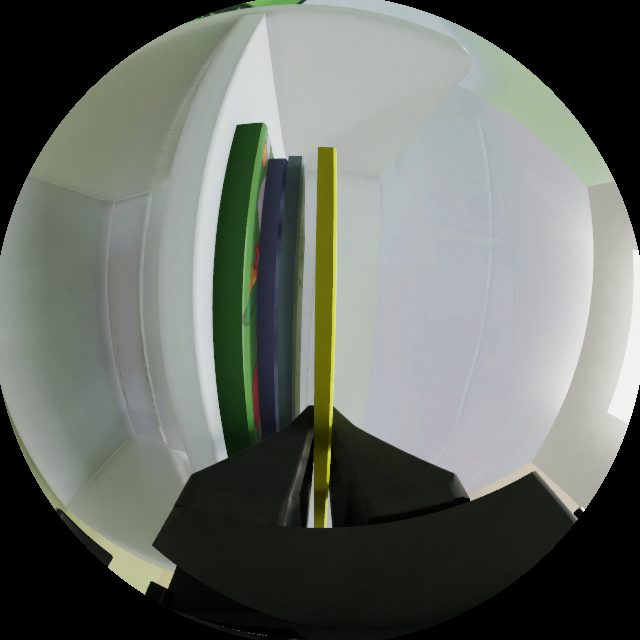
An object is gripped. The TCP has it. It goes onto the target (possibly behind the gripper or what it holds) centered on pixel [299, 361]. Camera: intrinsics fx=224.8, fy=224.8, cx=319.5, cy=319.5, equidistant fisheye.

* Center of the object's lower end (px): [316, 389]
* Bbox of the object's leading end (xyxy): [314, 146, 318, 569]
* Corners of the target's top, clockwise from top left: [306, 155], [299, 538], [300, 422], [304, 239]
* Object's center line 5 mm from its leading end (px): [323, 389]
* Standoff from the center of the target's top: 11.3 mm
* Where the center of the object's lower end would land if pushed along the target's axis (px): [299, 388]
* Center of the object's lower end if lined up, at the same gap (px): [316, 361]
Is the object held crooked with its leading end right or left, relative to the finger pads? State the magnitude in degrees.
89.9° left
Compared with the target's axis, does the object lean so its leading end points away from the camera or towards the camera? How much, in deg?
3.9° away
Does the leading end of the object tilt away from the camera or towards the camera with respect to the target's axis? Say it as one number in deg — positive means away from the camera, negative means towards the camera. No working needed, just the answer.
3.9
